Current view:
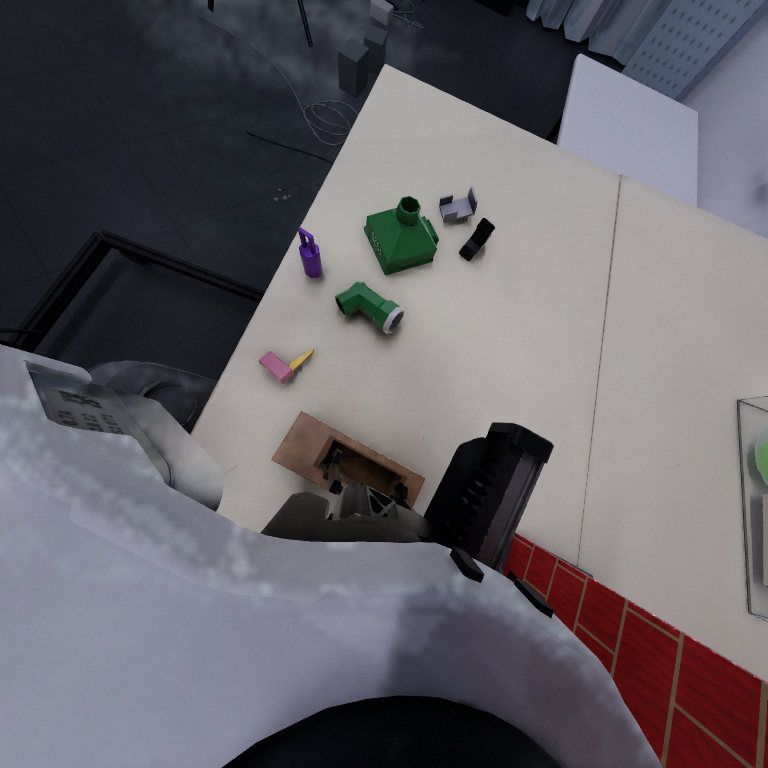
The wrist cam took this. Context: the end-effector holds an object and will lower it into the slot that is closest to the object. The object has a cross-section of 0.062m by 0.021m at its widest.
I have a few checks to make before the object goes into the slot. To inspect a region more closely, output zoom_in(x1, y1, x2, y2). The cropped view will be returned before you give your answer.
zoom_in(290, 420, 440, 570)
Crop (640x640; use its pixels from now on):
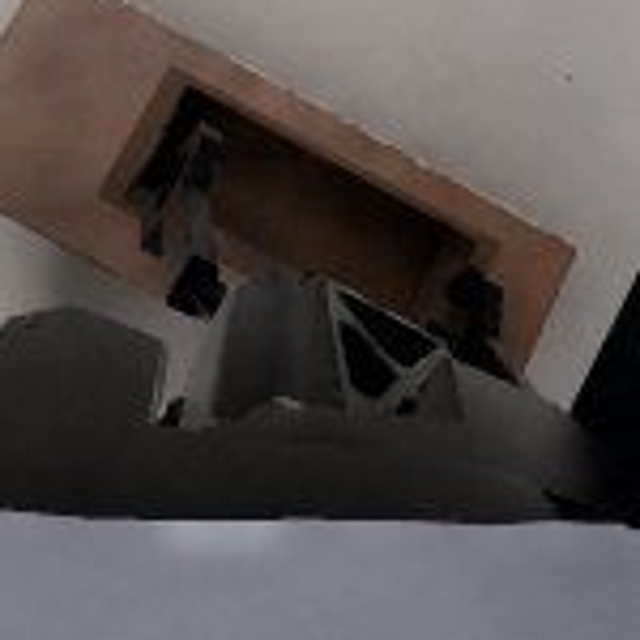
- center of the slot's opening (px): (303, 220)
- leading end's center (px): (315, 242)
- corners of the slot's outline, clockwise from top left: (187, 83), (478, 240), (422, 359), (121, 199)
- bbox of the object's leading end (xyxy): [152, 138, 468, 340]
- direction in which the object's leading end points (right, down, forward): [-0.24, 0.05, 0.97]
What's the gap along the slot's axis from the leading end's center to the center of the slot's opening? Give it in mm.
Unclear when looking along the axis: about 0 to 13 mm. A side view would settle it.
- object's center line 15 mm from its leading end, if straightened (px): (321, 257)
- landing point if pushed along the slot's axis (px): (314, 236)
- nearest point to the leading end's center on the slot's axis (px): (305, 225)
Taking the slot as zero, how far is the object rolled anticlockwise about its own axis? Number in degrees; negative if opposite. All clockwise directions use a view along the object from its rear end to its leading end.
0
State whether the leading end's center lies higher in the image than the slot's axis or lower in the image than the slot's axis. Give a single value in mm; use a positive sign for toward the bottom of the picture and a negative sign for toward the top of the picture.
3.0
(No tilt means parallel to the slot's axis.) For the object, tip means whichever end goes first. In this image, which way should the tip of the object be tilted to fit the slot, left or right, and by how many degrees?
Right, 6 degrees
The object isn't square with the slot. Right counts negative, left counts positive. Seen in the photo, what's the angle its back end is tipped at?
-6°
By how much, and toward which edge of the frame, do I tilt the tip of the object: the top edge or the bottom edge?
8° toward the bottom edge
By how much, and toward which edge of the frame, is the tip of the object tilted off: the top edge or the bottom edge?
8° toward the top edge
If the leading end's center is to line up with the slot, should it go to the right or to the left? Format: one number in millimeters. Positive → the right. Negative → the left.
-2.0
